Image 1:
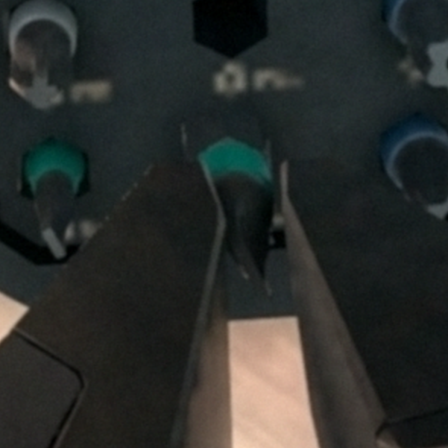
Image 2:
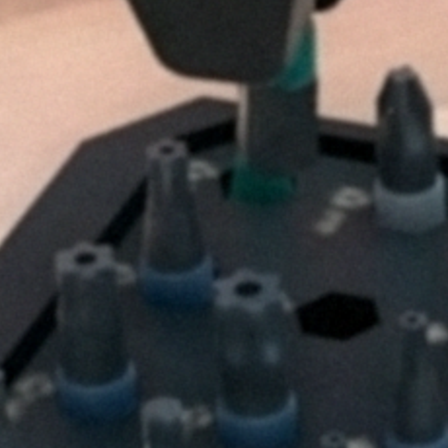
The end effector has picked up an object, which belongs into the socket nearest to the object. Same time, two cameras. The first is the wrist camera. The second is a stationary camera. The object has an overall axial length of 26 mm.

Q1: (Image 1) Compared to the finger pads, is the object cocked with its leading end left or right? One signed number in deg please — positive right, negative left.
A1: -1

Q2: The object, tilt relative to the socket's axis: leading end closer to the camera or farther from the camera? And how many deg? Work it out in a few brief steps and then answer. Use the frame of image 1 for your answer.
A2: Leading end at (219, 136)
20 mm back along its center line: (242, 234)
If it were straight, that would be at (247, 249)
The difference has a component of 15.6 px closer to the camera
At about 11.87 px/mm, that's 15.6 / 11.87 = 1.3 mm
Its back end leans asin(1.3 / 20) = 4° that way, so its leading end points farther from the camera
Answer: Farther, 4 degrees

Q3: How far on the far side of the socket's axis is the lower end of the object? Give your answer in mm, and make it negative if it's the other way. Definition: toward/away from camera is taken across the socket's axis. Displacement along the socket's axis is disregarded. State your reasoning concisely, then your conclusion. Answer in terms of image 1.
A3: Image 1: leading end at (219, 136), socket at (230, 18)
Image 2: leading end at (278, 161), socket at (338, 316)
Let g be the gap along the axis, d the offset away from image 1's camera, and s the offset to the right in image 1
s ≈ -3.9 mm
In image 1 it looks 9.5 mm out along the axis: 0.36 g + 0.93 d + 0.04 s = 9.5
In image 2 it looks 13.8 mm out along the axis: 0.83 g + 0.11 d - 0.55 s = 13.8
Solving: g = 13.4 mm, d = 5.2 mm
Answer: +5.2

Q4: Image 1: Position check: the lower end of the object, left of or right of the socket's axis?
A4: Left
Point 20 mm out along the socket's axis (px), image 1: (257, 102)
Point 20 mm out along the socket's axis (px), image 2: (326, 124)
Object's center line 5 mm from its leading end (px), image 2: (279, 113)
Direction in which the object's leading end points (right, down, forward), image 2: [-0.02, 0.86, 0.51]
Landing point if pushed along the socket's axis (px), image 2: (287, 288)
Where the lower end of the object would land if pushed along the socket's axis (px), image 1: (204, 78)
